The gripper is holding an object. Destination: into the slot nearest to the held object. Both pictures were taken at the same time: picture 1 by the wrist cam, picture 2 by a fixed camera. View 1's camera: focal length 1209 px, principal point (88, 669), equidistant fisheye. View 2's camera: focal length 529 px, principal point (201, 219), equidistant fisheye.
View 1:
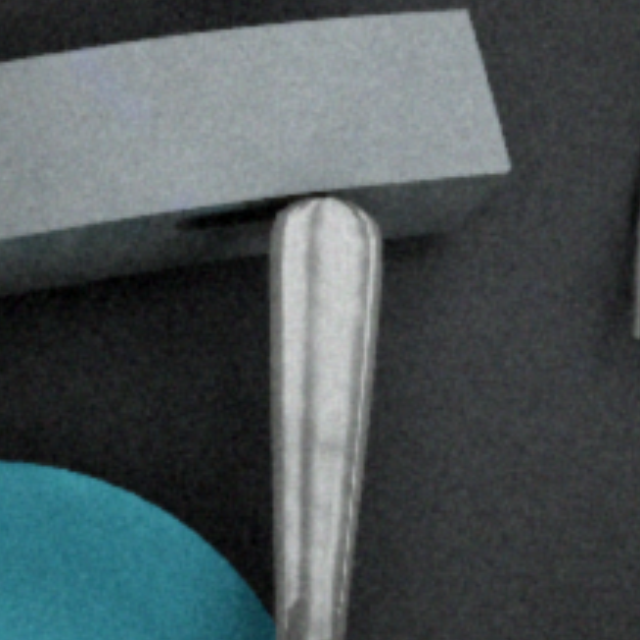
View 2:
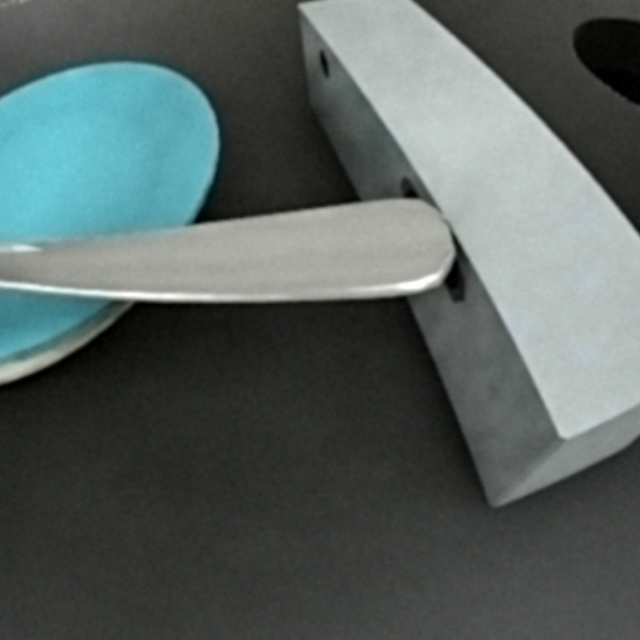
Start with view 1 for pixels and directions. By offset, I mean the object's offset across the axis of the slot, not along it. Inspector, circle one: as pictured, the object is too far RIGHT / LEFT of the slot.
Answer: Right
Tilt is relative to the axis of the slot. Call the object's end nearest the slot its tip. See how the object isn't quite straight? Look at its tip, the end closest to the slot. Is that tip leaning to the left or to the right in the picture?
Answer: Right
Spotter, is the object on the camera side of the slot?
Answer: Yes
